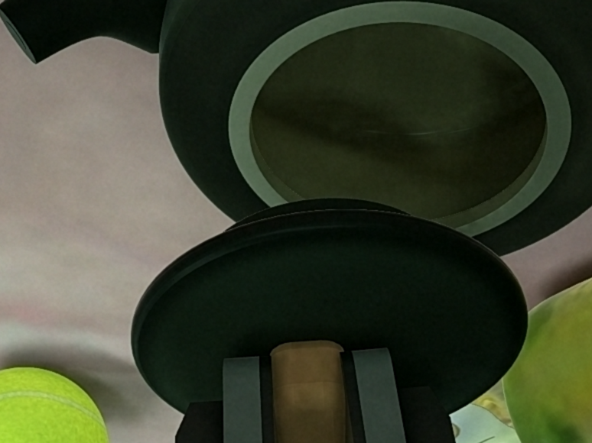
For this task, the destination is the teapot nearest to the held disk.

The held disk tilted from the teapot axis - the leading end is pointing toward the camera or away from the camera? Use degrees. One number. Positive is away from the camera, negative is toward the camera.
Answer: 1
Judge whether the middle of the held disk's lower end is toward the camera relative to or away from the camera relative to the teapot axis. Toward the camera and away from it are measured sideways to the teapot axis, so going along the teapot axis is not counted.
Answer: away
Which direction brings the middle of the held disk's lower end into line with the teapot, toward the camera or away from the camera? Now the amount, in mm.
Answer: toward, 5.8 mm
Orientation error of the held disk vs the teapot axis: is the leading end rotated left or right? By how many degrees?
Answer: left, 8 degrees
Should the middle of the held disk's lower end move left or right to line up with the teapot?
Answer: right
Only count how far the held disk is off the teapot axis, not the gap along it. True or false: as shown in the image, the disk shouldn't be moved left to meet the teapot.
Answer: True
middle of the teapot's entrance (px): (393, 144)
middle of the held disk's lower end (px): (321, 285)
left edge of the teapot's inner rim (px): (248, 136)
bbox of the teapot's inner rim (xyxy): [249, 23, 547, 236]
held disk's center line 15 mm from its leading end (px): (328, 363)
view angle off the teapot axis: 44 degrees
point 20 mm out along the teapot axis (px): (389, 232)
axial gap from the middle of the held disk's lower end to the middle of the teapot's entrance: 27.2 mm
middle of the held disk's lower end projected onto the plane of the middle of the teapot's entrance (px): (334, 164)
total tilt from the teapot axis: 8 degrees
